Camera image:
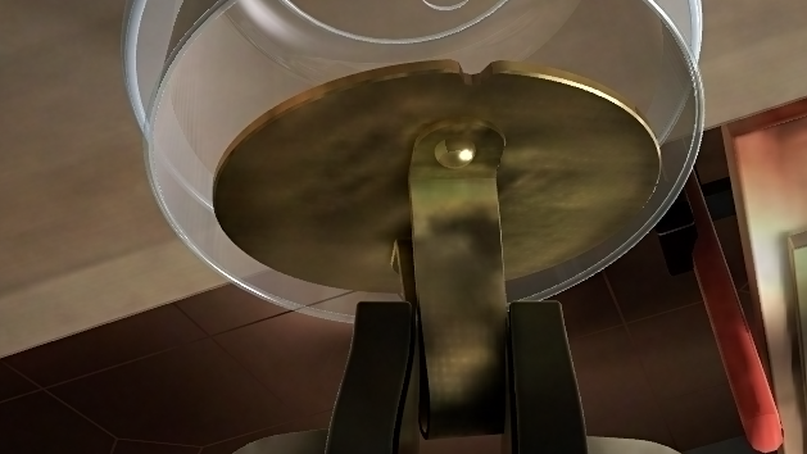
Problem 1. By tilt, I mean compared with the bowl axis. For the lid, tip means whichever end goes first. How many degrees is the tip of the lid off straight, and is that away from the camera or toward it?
12°, toward the camera

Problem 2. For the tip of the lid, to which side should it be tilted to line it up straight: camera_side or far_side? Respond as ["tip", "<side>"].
["tip", "far_side"]

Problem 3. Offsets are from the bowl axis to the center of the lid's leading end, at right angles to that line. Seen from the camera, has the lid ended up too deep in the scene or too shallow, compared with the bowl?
Too shallow

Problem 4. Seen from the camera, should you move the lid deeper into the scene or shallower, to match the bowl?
Deeper
